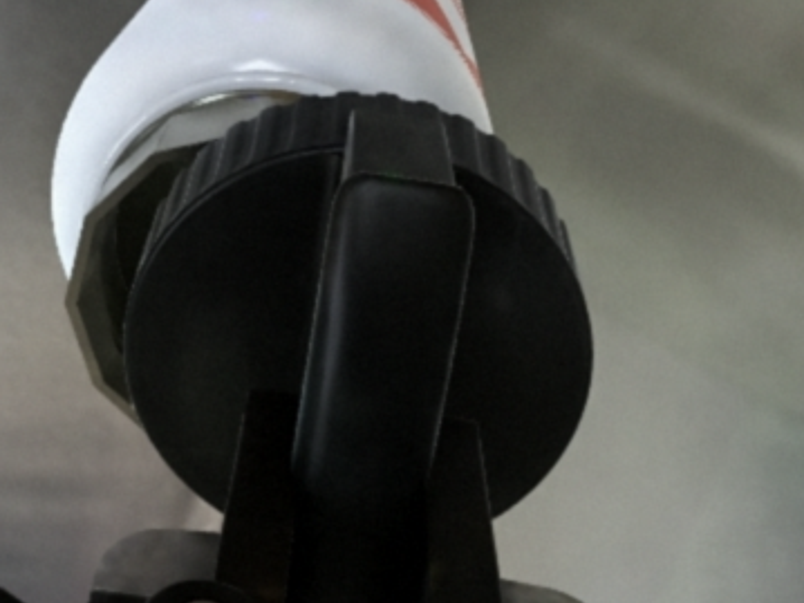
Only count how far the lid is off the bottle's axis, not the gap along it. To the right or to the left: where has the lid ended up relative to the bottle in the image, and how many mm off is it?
To the right, 16.8 mm
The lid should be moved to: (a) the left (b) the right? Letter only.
a
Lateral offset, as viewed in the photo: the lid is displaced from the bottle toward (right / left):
Right
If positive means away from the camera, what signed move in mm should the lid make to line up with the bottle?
+7.7 mm
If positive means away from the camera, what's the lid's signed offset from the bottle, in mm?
-7.7 mm
